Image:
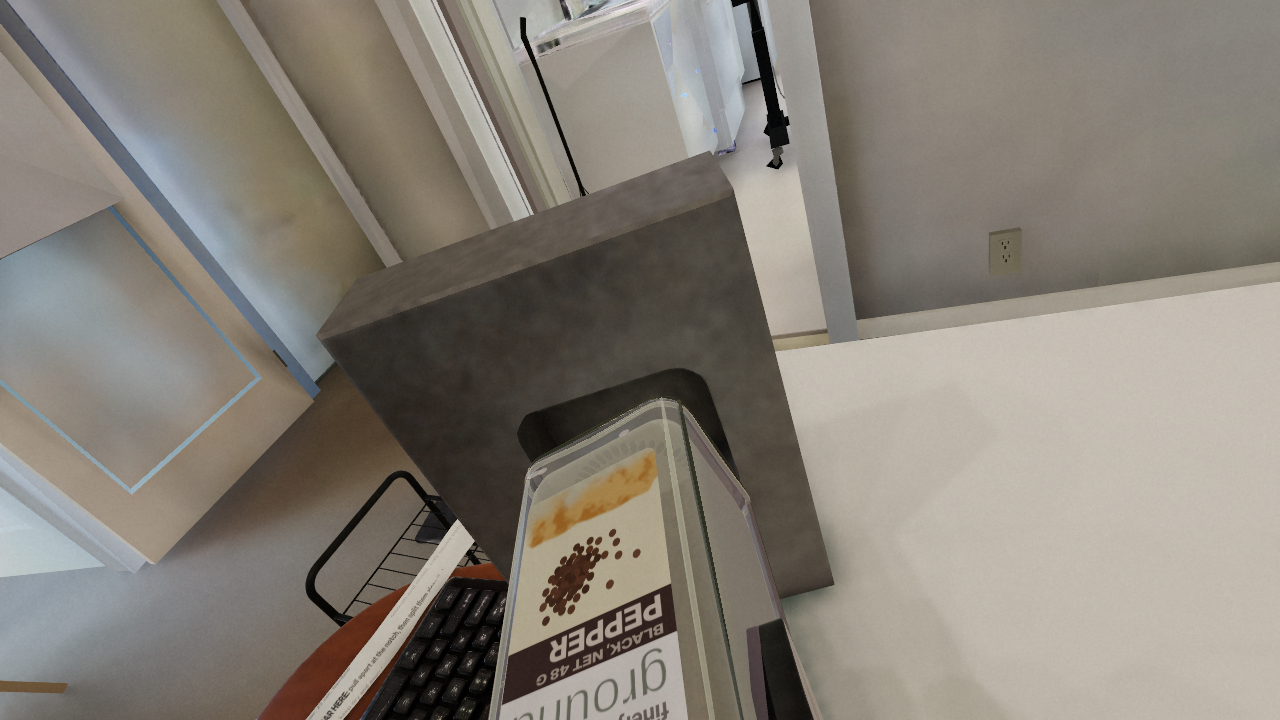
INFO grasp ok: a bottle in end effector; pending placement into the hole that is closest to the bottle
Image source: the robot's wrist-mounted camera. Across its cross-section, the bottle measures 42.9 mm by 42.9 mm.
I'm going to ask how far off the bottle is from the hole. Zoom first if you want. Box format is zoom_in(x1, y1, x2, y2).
zoom_in(360, 230, 850, 720)
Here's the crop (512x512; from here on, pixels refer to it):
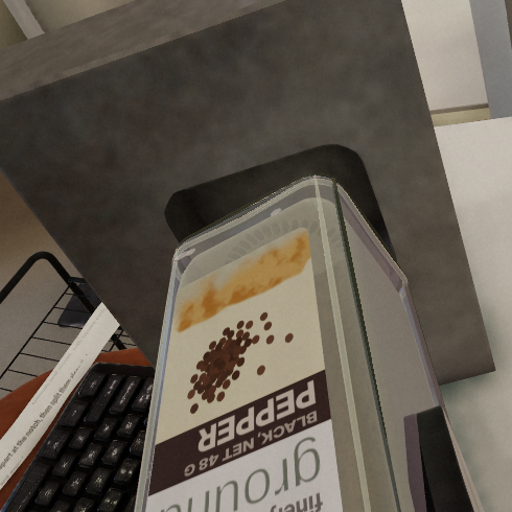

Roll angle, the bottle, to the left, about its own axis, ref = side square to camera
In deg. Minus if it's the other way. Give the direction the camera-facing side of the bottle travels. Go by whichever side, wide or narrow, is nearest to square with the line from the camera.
27

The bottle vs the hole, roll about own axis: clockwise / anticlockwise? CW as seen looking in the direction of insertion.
anticlockwise

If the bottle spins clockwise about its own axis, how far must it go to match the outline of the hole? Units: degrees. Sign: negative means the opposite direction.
12

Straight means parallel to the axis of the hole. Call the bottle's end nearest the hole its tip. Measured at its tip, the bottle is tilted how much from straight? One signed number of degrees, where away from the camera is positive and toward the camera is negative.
+3°

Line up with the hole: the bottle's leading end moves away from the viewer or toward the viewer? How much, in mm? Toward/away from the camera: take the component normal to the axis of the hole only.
0.2 mm toward

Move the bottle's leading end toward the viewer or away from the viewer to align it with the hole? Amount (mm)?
0.2 mm toward
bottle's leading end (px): (292,264)
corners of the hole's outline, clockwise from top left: (151,199), (354,134), (403,278), (231,327)
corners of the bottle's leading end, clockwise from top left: (162,245), (326,158), (412,282), (263,351)
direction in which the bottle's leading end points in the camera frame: [-0.06, -0.51, 0.86]
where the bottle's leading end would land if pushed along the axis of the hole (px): (289,241)
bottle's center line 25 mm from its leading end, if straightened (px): (300,356)
